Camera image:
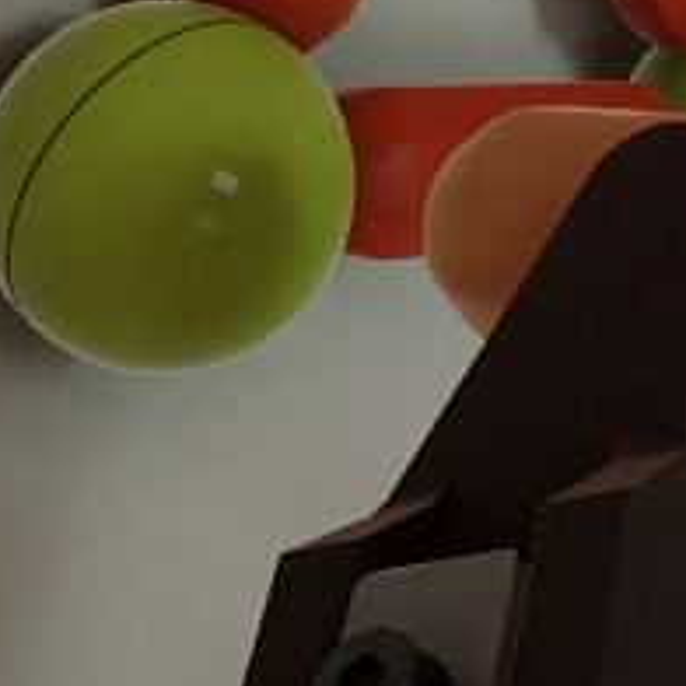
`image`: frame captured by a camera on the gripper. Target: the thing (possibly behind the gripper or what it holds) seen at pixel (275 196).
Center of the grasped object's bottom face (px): (270, 195)
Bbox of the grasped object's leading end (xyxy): [158, 69, 371, 331]
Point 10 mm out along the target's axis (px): (346, 203)
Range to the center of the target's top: 16.1 cm
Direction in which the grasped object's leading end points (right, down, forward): [-0.71, -0.02, 0.71]
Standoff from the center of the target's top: 5.1 mm
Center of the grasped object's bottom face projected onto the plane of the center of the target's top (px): (235, 191)
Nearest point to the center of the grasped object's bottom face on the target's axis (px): (310, 200)
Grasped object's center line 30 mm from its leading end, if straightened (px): (514, 220)
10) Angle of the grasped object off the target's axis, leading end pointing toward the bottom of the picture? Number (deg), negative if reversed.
-1
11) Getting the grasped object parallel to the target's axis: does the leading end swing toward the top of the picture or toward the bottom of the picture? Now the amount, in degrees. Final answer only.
Down, 1°
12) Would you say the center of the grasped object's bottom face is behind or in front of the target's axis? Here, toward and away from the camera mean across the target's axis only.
In front
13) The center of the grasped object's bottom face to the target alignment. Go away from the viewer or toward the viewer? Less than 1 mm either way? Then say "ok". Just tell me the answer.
Away
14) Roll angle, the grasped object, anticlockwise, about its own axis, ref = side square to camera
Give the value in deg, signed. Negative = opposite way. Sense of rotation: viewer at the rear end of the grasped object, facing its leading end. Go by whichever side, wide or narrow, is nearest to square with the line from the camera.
9
